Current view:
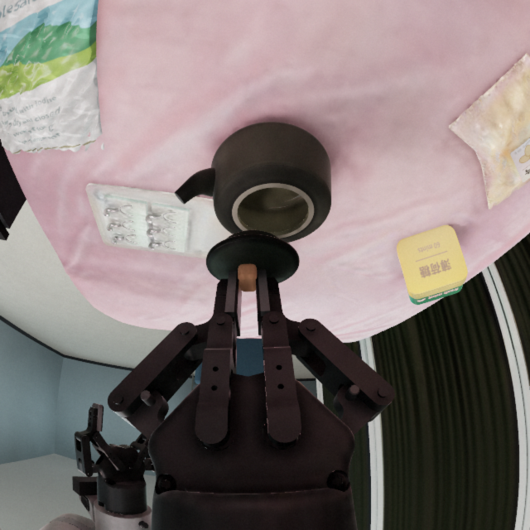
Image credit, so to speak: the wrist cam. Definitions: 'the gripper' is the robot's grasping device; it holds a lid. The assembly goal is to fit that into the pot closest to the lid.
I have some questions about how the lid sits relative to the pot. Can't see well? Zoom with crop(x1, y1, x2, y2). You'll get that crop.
crop(200, 130, 370, 300)
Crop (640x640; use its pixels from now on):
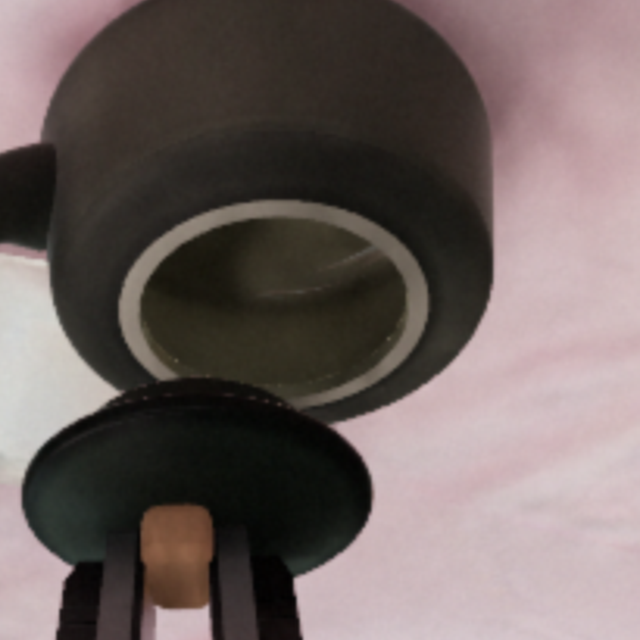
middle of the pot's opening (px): (274, 317)
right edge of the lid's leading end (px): (315, 448)
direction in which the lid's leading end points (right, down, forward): [-0.03, -0.85, 0.53]
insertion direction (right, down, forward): [-0.02, -0.85, 0.52]
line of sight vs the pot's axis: 48 deg
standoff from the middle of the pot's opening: 25.4 mm
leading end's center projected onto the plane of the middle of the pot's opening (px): (197, 343)
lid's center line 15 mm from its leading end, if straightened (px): (196, 524)
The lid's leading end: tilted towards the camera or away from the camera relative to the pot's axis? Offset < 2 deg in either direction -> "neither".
neither
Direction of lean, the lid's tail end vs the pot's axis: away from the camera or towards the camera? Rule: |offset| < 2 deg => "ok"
ok
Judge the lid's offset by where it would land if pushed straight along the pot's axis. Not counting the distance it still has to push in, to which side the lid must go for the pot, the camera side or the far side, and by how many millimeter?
To the camera side, 6.8 mm.
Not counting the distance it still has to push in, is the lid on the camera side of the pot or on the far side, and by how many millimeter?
On the far side, 6.8 mm.
